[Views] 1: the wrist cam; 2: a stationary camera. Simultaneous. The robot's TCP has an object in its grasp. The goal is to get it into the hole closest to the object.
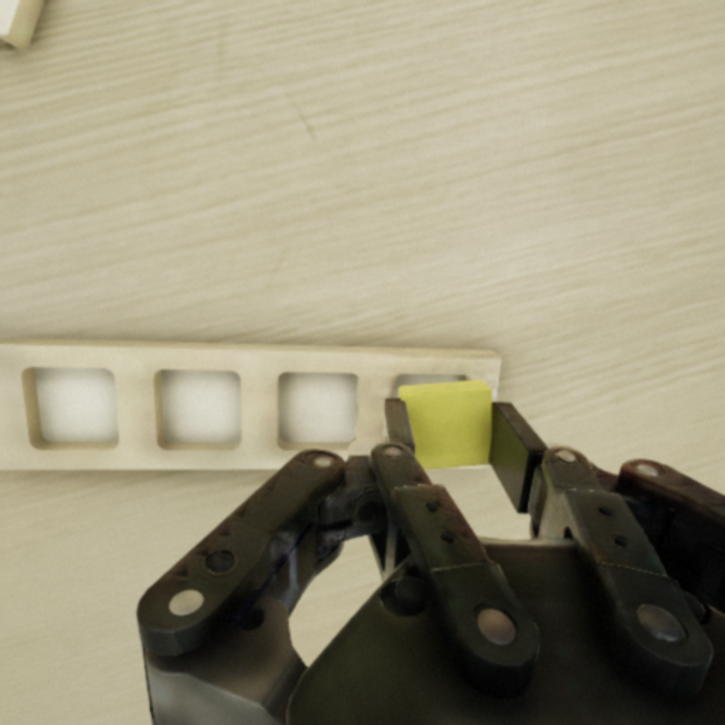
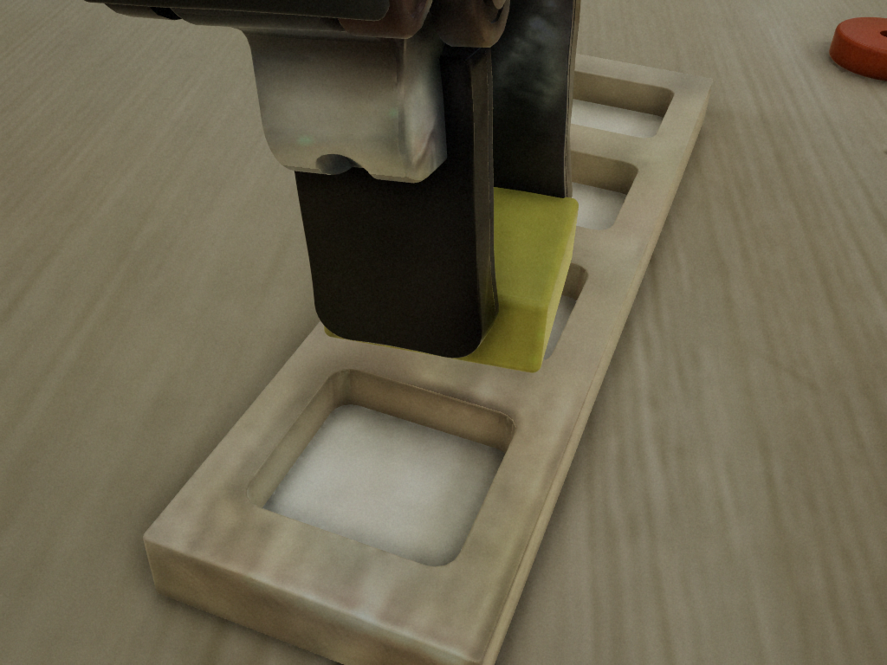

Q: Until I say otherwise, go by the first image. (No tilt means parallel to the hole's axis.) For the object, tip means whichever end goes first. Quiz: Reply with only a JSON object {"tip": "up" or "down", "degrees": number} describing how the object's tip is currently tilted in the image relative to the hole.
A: {"tip": "up", "degrees": 1.6}

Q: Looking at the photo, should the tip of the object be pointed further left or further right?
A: It should be pointed further left.

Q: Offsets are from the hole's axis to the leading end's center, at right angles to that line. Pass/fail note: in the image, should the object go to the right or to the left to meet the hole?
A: To the right

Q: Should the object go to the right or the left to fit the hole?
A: It should go to the right.

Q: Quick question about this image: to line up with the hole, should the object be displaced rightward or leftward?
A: It should be displaced rightward.

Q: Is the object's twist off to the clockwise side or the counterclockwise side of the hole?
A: counterclockwise

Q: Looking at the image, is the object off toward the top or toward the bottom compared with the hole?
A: It's off toward the top of the image.
